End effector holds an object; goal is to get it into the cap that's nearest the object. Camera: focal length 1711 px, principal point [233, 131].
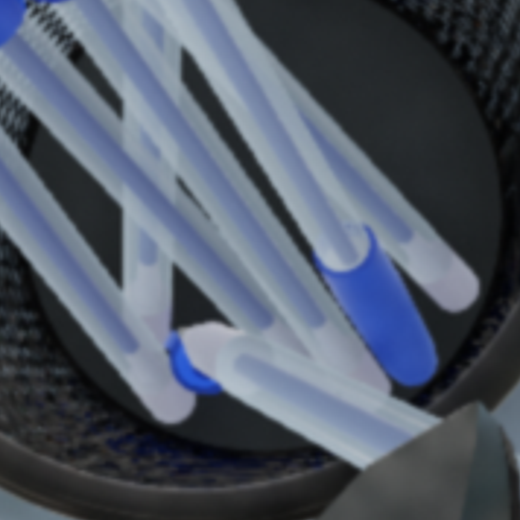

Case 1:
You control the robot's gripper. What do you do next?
Swing the object's back end 21 deg left and 11 deg up in the image, pivoting on its leading end. Shift the object 2.8 mm right and 3.5 mm down in the image. Then push it straight in.

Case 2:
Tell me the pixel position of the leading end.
[179, 331]

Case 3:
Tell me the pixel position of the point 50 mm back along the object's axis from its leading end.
[329, 408]

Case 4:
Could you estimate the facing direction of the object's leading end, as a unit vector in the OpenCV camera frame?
[-0.34, -0.05, 0.94]

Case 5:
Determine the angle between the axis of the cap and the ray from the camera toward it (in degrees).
2 deg

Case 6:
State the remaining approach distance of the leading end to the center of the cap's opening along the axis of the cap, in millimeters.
Hard to tell from nearly end-on: roughly 0 to 22 mm. A look from the side would help.

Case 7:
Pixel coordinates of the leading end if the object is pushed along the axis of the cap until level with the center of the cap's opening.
[183, 334]

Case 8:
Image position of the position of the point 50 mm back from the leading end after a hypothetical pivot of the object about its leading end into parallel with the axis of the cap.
[157, 315]

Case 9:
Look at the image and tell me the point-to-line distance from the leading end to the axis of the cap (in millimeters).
4.5 mm
